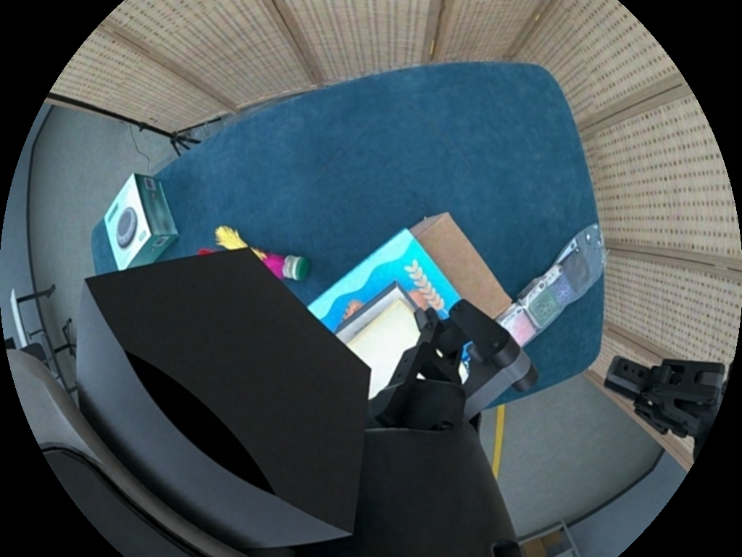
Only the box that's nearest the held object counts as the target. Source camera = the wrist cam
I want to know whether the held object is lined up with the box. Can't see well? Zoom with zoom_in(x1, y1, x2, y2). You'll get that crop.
zoom_in(240, 150, 540, 450)
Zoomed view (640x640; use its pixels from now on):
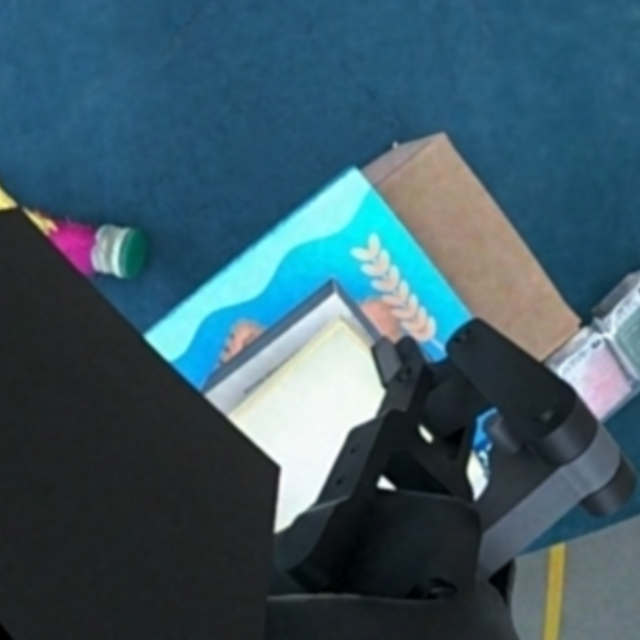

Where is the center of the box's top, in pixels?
[356, 457]

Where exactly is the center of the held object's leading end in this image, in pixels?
[339, 447]

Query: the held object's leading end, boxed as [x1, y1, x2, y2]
[200, 312, 472, 554]

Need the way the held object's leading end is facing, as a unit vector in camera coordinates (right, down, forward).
[0.05, -0.18, 0.98]

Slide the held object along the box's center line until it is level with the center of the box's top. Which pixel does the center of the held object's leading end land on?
[338, 444]

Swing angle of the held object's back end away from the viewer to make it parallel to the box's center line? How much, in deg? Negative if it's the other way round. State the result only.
0

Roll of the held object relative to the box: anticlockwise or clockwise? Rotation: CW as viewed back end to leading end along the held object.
anticlockwise

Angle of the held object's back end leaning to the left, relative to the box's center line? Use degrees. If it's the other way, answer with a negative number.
-1

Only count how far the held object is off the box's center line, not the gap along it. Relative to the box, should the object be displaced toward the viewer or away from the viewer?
Away from the viewer

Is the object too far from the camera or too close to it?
Too close to the camera, by 6.3 mm.

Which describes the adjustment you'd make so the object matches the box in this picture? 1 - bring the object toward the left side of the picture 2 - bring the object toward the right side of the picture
2

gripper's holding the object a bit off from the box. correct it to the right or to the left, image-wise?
to the right

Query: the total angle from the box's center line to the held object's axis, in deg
1
